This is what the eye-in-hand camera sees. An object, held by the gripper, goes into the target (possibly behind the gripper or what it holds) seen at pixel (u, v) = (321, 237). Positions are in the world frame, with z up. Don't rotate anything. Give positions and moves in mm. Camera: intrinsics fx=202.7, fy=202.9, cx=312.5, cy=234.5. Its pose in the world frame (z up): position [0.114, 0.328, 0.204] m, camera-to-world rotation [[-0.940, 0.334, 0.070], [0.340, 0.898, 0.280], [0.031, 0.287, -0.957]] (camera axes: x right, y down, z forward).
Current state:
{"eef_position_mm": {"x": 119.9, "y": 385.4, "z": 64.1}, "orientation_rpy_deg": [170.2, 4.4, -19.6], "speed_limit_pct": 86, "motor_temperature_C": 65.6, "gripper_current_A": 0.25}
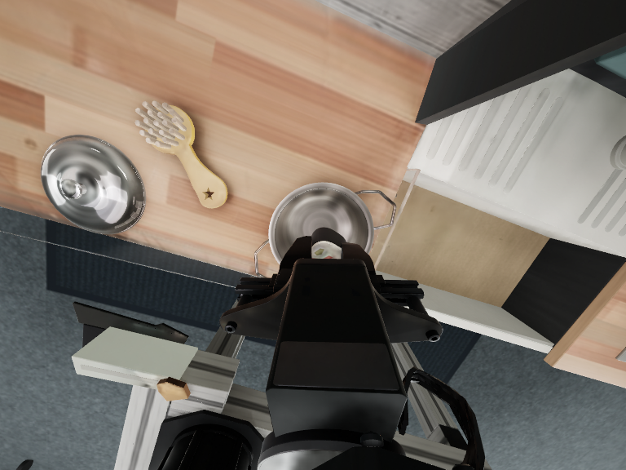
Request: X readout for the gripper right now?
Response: 119.9
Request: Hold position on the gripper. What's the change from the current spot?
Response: {"x": 0.0, "y": 0.0, "z": 0.0}
